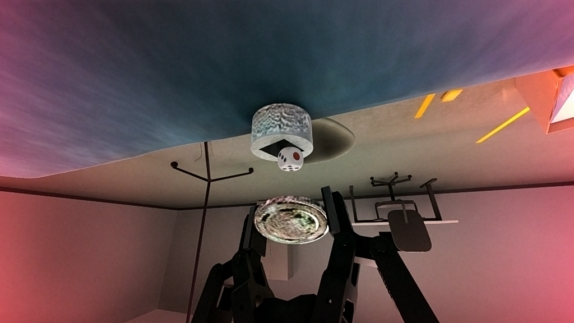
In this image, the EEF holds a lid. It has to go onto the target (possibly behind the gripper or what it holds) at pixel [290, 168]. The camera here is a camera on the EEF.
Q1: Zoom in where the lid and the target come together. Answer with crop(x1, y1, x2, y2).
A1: crop(220, 150, 350, 280)
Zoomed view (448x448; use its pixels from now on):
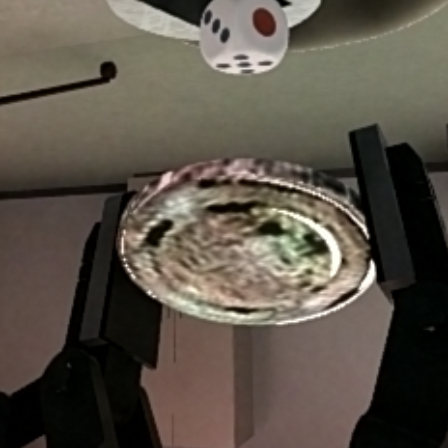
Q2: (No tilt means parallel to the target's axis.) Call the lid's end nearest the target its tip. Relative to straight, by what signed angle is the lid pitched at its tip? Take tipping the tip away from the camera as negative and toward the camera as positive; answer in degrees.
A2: -31°
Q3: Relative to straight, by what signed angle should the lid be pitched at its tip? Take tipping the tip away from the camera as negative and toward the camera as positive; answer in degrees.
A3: +31°
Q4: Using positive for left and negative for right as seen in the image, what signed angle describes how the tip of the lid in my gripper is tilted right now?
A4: -2°
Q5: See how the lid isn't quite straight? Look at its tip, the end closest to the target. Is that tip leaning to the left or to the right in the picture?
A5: Right
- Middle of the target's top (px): (244, 64)
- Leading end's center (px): (249, 245)
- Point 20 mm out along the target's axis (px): (246, 142)
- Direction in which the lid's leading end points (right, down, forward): [0.04, -0.61, 0.79]
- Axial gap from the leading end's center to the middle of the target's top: 44 mm
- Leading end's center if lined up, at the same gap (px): (248, 245)
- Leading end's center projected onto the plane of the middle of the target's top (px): (244, 65)
